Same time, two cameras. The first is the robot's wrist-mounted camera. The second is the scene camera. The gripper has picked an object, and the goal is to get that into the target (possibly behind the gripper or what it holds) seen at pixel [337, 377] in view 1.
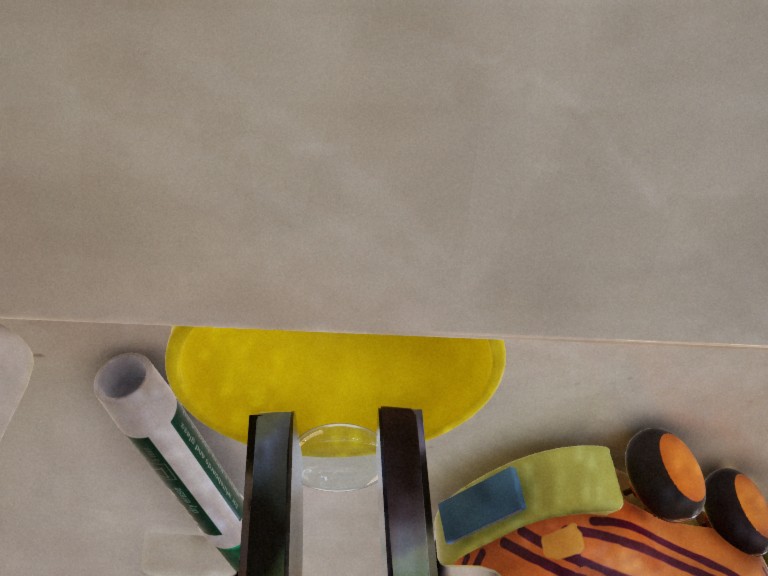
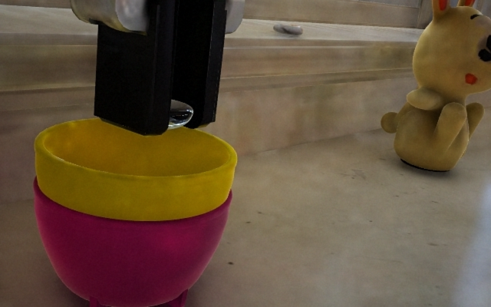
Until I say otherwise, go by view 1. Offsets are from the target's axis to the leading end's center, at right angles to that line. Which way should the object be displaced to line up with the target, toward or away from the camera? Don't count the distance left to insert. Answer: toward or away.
toward
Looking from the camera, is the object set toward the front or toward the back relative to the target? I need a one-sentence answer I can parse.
It is set toward the back.
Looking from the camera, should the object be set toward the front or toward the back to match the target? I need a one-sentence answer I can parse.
It should be set toward the front.
